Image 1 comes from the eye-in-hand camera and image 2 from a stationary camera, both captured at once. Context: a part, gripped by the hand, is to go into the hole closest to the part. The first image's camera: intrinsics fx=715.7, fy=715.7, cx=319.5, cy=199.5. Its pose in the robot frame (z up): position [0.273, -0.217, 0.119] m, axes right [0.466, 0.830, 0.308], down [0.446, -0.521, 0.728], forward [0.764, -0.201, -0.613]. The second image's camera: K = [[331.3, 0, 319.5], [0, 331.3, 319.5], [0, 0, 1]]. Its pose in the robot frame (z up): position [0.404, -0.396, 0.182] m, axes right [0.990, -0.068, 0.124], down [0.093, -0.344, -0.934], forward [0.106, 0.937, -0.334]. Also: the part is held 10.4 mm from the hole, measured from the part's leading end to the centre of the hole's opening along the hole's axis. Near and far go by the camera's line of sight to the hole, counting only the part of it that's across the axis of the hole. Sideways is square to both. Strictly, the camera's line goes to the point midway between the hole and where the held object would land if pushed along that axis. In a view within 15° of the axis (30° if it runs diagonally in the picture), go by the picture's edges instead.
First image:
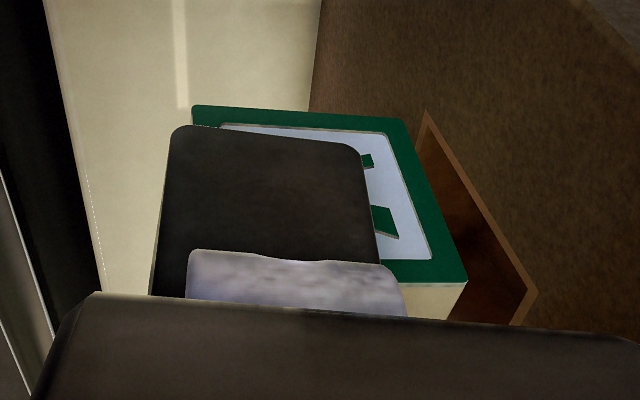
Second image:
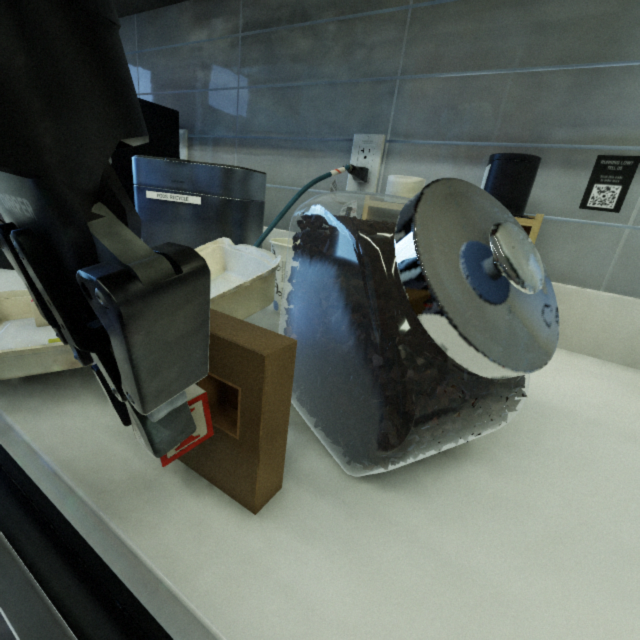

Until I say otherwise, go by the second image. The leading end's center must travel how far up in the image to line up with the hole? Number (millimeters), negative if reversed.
-6.4
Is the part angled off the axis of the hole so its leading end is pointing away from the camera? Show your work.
Leading end at (195, 402)
10 mm back along its center line: (178, 411)
If it were straight, that would be at (179, 410)
The difference has a component of 1.9 px away from the camera
At about 1.0 px/mm, that's 1.9 / 1.0 = 1.9 mm
Its back end leans asin(1.9 / 10) = 11° that way, so its leading end points toward the camera
So: no
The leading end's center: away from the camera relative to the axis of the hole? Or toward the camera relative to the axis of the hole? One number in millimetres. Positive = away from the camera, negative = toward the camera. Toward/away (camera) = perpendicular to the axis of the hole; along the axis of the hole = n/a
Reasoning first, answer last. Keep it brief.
The second image: leading end at (195, 402), hole at (218, 402)
The first image: leading end at (398, 266), hole at (446, 267)
Let g be the gap along the axis, d the offset away from the second image's camera, and s the offset downward in the second image
s ≈ -6.4 mm
In the second image it looks 10.4 mm out along the axis: 0.83 g + 0.56 d + 0.01 s = 10.4
In the first image it looks -1.4 mm across the axis (down is positive): -0.96 d - 0.28 s = -1.4
Solving: g = 10.4 mm, d = 3.3 mm
So: 3.3
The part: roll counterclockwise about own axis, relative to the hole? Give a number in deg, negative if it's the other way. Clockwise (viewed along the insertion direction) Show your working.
Across its leading end, its midline runs from (191, 380) to (199, 422)
Matched to the hole, that would run from (191, 380) to (198, 422)
So it's rolled about 2° counterclockwise
So: 2
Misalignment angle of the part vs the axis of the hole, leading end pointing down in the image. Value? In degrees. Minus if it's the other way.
-1
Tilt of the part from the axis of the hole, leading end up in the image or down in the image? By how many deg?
up, 1°
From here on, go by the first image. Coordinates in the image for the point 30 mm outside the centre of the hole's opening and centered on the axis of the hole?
(256, 307)
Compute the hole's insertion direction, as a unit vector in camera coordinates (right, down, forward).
[0.95, -0.16, 0.28]
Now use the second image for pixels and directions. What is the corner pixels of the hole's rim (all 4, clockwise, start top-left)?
(199, 370), (238, 389), (236, 436), (199, 414)
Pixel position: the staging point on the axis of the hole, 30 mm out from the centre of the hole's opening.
(172, 428)
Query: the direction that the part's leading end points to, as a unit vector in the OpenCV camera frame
[0.64, -0.32, 0.70]
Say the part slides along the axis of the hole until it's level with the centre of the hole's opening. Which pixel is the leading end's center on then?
(210, 394)
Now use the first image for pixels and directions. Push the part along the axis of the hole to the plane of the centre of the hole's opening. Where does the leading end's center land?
(464, 253)
